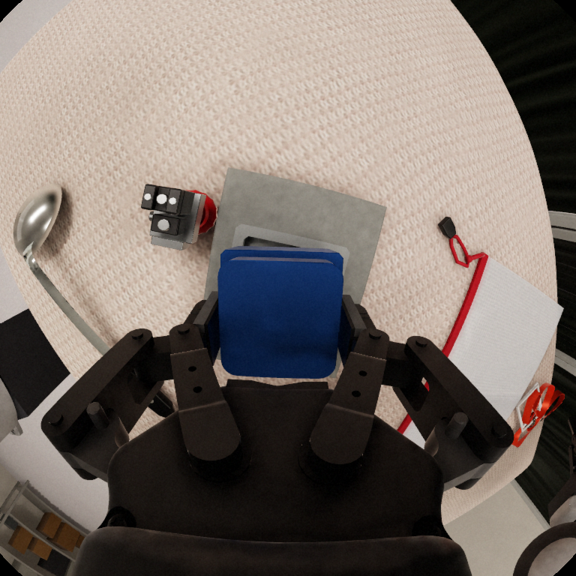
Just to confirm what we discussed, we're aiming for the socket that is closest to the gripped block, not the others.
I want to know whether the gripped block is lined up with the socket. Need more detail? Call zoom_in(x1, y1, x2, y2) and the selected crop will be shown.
zoom_in(150, 180, 380, 410)
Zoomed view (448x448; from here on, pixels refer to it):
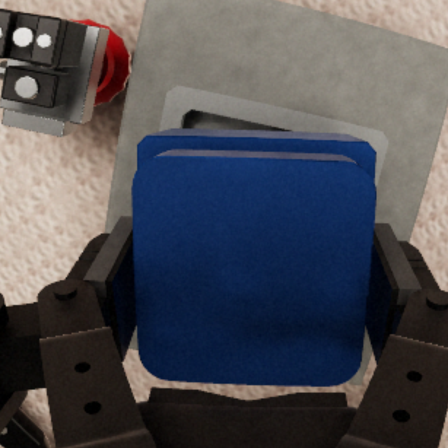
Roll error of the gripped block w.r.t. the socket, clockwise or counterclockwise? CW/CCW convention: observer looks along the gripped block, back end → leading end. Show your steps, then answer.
Across its leading end, its midline runs from (164, 223) to (348, 229)
Matched to the socket, that would run from (166, 206) to (345, 245)
So it's rolled about 11° counterclockwise
Final answer: counterclockwise
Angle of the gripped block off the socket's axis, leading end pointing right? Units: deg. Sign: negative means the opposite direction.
3
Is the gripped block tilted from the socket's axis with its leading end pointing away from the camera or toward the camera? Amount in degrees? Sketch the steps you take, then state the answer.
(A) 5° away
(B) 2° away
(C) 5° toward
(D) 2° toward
Leading end at (256, 226)
50 mm back along its center line: (251, 276)
If it were straight, that would be at (266, 291)
The difference has a component of 16.7 px toward the camera
At about 4.0 px/mm, that's 16.7 / 4.0 = 4.2 mm
Its back end leans asin(4.2 / 50) = 5° that way, so its leading end points away from the camera
Final answer: A
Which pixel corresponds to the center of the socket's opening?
(256, 220)
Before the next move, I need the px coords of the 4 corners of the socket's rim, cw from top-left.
(184, 107), (368, 148), (320, 318), (151, 288)
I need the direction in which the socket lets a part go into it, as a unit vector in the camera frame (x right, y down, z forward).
[-0.07, -0.27, 0.96]
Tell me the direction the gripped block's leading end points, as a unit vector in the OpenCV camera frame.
[0.00, -0.20, 0.98]
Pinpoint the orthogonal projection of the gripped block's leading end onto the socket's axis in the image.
(257, 227)
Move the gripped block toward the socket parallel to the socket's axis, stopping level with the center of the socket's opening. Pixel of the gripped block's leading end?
(255, 219)
